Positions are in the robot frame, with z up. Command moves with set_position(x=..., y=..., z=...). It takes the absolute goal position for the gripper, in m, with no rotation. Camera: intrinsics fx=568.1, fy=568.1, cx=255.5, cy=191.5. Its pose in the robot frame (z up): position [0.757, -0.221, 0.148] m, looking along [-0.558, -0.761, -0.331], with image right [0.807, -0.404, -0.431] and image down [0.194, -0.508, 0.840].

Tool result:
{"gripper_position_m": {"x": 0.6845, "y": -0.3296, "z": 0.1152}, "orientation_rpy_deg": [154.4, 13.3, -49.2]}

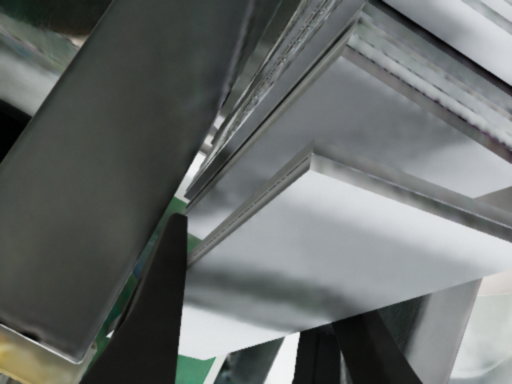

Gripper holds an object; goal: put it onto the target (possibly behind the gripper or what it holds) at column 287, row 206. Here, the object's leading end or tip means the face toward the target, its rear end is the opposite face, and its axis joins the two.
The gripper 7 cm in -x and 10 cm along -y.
set_position(x=0.6145, y=-0.4296, z=0.1152)
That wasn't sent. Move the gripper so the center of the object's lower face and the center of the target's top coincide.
set_position(x=0.6850, y=-0.3332, z=0.0871)
